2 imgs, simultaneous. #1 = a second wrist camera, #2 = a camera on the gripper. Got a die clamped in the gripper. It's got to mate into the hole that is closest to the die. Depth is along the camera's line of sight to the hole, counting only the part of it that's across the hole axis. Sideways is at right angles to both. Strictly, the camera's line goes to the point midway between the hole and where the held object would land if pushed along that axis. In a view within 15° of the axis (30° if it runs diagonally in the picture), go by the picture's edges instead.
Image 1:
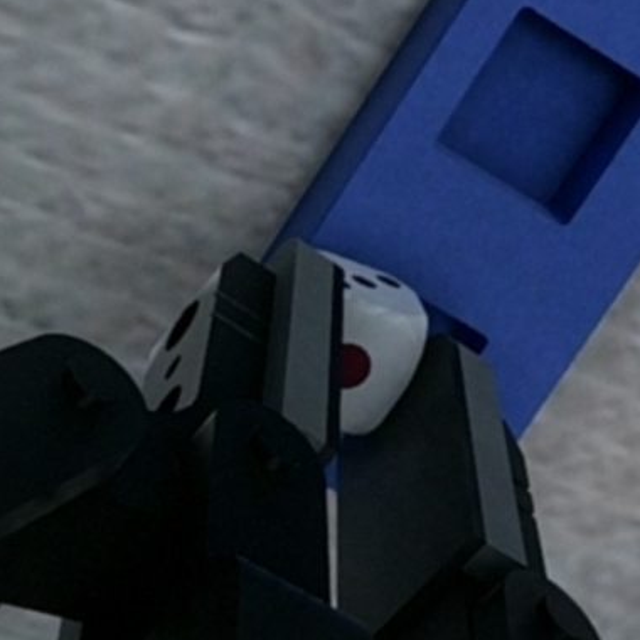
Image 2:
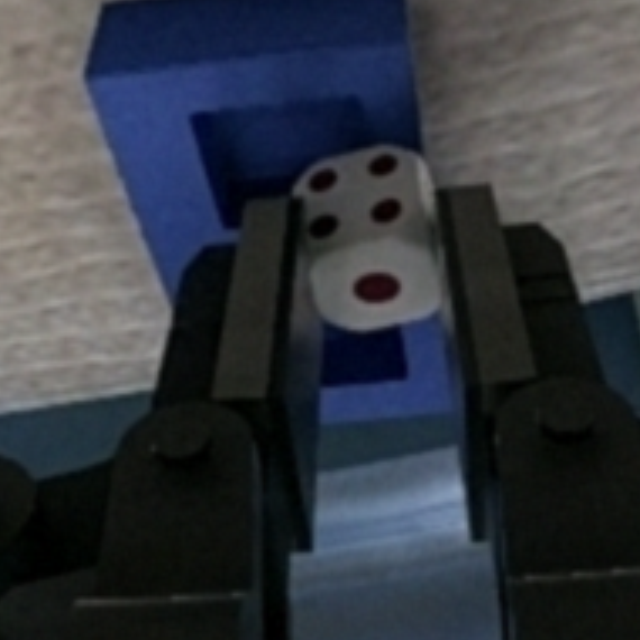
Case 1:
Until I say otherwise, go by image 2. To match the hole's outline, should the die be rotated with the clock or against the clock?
with

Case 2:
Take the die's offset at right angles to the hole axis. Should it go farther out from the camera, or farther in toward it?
Farther in toward the camera, 2.0 mm.

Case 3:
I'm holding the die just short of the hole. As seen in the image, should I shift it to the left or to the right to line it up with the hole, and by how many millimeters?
To the left, 10.7 mm

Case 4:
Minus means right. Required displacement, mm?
10.7 mm

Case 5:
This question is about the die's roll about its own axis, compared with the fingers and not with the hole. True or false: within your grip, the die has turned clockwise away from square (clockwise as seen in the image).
False

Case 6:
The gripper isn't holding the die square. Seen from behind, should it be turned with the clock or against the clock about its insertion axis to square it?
It should be turned with the clock.

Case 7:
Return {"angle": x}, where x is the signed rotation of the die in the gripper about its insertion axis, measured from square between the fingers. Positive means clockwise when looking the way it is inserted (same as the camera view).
{"angle": -13.0}
